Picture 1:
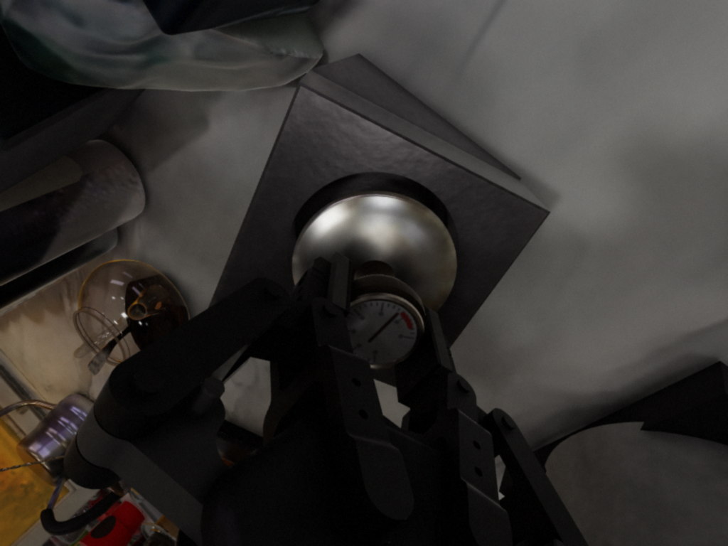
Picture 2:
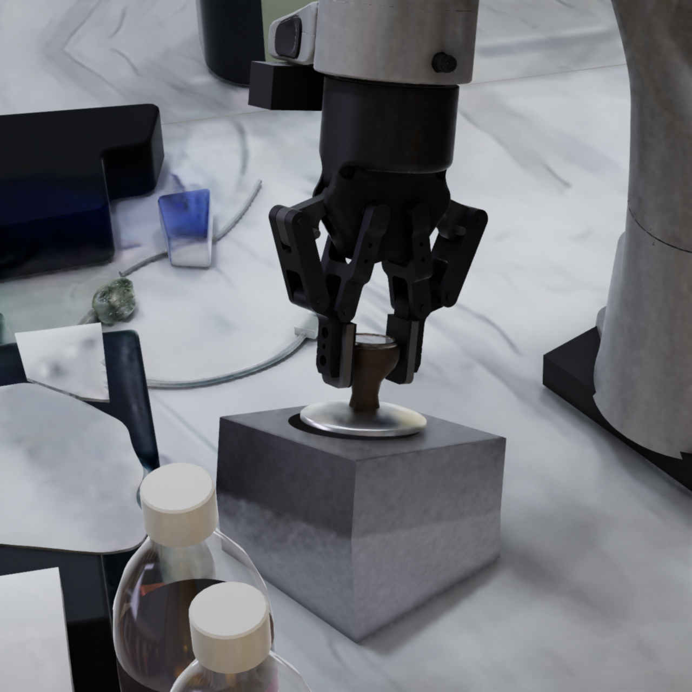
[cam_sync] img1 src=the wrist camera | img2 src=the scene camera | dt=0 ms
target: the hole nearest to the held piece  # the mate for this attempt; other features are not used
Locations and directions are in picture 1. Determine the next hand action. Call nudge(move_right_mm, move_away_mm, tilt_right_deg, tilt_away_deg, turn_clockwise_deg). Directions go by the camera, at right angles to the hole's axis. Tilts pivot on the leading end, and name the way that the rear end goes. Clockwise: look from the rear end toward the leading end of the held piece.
nudge(-0.2, -5.0, 0, 0, 0)
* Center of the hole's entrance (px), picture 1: (373, 255)
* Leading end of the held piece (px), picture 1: (374, 268)
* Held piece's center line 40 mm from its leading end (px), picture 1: (376, 321)
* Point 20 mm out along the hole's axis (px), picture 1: (374, 278)
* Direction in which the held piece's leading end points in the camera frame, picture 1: [0.00, -0.49, 0.87]
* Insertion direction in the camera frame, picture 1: [-0.01, -0.49, 0.87]
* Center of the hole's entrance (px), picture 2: (354, 424)
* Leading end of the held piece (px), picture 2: (363, 420)
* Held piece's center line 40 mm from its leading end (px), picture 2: (367, 352)
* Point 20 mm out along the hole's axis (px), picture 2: (356, 390)
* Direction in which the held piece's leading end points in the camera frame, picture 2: [-0.07, 0.98, 0.20]
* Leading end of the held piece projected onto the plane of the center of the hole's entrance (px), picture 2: (362, 425)
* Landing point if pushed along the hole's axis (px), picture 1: (374, 265)
